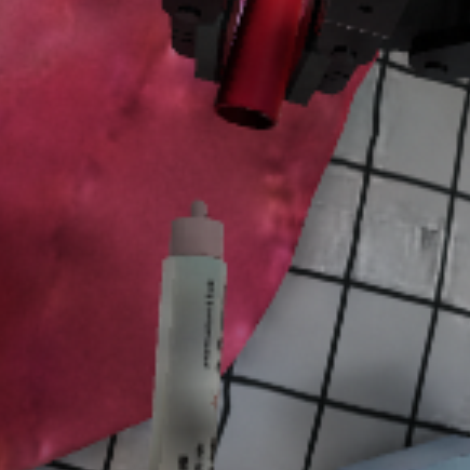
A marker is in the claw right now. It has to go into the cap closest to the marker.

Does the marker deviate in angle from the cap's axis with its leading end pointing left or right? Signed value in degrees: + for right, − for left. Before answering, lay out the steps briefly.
Leading end at (199, 199)
50 mm back along its center line: (185, 409)
If it were straight, that would be at (145, 402)
The difference has a component of 40.0 px right
At about 4.29 px/mm, that's 40.0 / 4.29 = 9.3 mm
Its tail end leans asin(9.3 / 50) = 11° that way, so its leading end points left
Answer: -11
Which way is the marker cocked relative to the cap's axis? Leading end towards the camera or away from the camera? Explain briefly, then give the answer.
If it were straight, the marker would be seen about 78° from end-on
It's seen about 73° from end-on
Its tail end leans 78 - 73 = 5° towards the camera, so its leading end points away from the camera
Answer: away
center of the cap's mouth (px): (244, 117)
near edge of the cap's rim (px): (247, 108)
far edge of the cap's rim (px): (242, 126)
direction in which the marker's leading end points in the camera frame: [0.07, -1.00, 0.04]
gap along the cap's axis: 23.0 mm
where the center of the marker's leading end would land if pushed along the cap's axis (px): (221, 112)
